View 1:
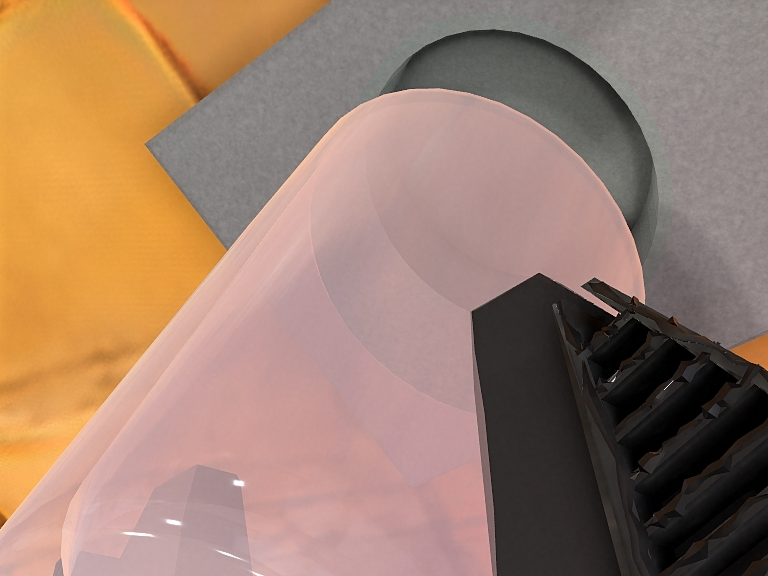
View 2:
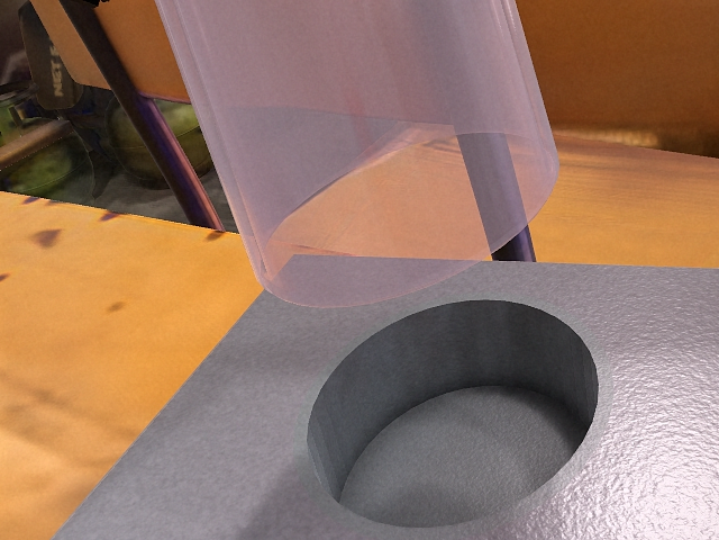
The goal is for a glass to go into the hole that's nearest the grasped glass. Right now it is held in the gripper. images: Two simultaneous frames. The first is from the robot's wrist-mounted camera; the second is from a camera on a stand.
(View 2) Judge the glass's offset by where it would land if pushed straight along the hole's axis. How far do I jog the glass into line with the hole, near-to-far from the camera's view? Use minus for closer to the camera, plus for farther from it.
-3 mm
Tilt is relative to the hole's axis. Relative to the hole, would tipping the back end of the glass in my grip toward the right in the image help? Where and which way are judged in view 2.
Yes
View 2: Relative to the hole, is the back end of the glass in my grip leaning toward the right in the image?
No
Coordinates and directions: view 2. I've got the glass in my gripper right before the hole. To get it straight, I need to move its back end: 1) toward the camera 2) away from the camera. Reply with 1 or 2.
1
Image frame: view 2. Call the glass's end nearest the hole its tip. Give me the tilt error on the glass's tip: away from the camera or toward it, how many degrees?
Toward the camera, 2.2°
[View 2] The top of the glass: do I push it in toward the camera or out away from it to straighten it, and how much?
In toward the camera, 2.2 degrees
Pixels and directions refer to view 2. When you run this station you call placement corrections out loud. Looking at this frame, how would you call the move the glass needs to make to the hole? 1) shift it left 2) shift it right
2
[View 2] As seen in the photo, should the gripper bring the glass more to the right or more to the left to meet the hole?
It should bring it more to the right.
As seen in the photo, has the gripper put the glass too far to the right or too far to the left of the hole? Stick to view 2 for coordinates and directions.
It has put it too far to the left.
